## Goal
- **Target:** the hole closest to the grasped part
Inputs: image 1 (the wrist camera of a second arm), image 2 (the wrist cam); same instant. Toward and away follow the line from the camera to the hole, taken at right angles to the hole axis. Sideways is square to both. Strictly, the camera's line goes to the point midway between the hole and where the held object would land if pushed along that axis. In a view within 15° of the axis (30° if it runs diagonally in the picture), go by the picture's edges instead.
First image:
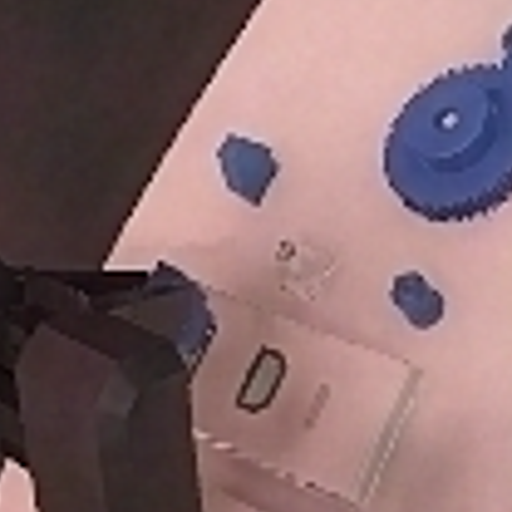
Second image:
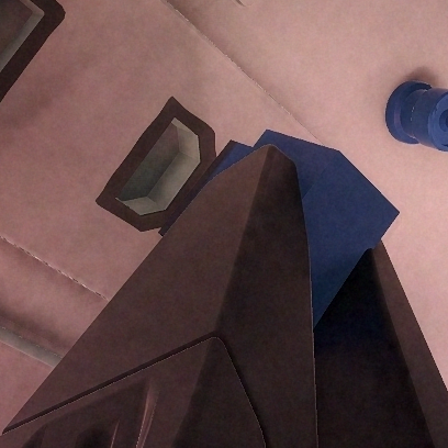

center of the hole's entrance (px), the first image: (262, 380)
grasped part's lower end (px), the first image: (198, 334)
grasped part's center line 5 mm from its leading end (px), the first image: (190, 326)
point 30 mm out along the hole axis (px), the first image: (216, 341)
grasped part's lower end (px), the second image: (214, 201)
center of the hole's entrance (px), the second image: (165, 172)
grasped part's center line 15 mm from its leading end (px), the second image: (264, 228)
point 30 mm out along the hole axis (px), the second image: (236, 213)
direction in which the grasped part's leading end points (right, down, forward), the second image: [-0.49, -0.21, 0.85]
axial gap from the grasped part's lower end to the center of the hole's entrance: 33 mm
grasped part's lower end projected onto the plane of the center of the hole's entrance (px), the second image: (138, 157)
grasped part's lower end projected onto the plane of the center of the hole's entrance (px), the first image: (249, 378)

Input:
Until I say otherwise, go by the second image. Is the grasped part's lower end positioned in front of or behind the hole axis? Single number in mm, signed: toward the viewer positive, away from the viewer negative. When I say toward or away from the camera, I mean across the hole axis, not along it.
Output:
6

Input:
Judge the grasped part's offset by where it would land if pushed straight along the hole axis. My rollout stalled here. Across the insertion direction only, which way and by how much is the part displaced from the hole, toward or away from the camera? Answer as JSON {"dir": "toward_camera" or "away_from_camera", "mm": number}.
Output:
{"dir": "toward_camera", "mm": 6}
